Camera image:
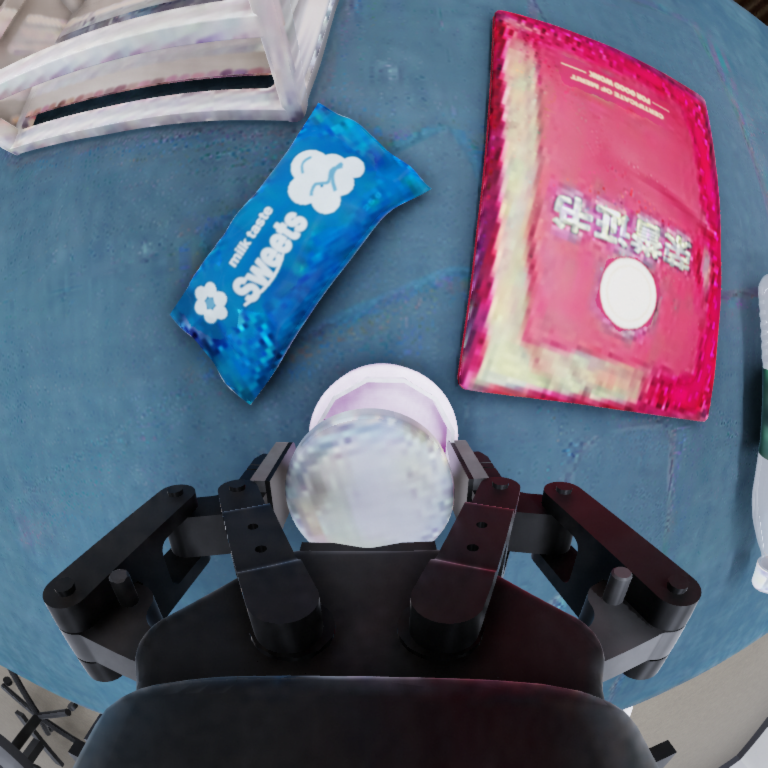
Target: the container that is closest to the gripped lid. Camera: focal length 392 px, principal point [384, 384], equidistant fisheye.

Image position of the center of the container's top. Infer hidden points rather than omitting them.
[384, 448]
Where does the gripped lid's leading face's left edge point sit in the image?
[289, 490]
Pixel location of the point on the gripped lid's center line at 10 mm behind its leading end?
[369, 499]
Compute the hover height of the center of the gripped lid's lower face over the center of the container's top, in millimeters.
5
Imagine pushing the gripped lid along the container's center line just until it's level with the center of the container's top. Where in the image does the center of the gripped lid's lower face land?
[369, 481]
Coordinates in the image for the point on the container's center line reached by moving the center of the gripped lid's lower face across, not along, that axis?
[384, 452]
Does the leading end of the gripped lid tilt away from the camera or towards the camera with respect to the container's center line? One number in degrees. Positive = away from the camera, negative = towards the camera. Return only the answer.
-7
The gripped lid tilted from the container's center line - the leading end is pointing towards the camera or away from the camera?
towards
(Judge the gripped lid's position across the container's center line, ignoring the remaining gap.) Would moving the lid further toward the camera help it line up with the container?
Yes
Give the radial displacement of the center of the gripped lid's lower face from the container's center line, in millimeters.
14
